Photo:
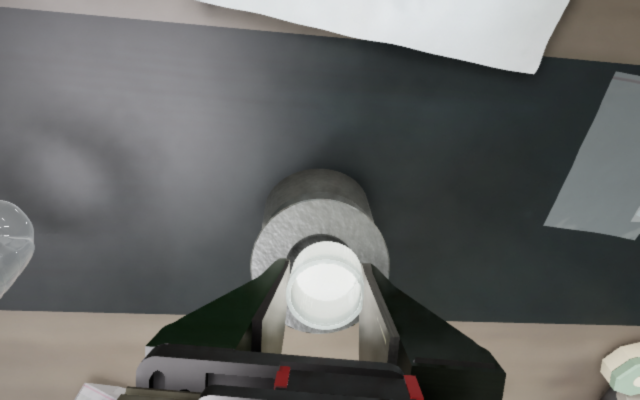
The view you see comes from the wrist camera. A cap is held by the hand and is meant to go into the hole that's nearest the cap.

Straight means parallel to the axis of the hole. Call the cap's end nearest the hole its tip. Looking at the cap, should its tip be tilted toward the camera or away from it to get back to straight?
away
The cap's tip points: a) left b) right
b
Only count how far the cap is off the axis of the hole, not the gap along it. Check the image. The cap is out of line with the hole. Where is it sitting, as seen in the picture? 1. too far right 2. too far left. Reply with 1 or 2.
1
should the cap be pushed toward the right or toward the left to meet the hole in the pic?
toward the left
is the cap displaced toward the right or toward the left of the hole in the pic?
toward the right
